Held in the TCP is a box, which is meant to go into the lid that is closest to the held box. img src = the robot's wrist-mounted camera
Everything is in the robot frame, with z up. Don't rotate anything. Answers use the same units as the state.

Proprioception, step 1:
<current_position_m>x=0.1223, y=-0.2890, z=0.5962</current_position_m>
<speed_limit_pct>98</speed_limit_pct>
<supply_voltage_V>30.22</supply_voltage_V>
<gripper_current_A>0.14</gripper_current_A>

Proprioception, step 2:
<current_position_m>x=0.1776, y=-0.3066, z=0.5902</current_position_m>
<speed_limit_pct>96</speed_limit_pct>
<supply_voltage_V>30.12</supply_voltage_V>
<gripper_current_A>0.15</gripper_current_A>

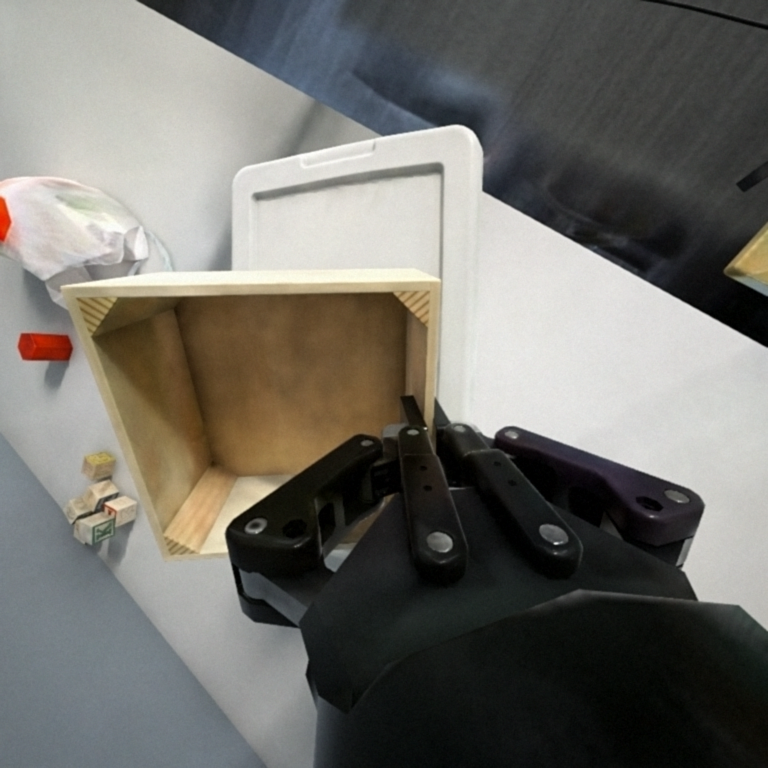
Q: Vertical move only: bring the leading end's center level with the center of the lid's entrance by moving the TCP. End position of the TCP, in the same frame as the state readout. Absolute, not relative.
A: x=0.1776, y=-0.3066, z=0.5349
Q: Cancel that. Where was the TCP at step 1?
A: x=0.1223, y=-0.2890, z=0.5962
